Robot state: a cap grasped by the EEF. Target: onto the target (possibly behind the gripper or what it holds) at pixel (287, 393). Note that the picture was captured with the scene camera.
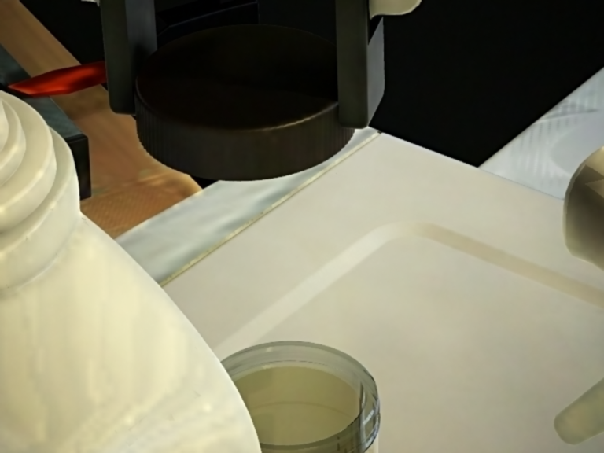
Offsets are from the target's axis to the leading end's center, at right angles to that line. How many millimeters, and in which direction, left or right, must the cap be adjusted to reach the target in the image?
8 mm, right

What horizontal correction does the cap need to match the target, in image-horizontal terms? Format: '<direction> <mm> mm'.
right 8 mm

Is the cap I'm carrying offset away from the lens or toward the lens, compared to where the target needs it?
It's offset away from the lens.
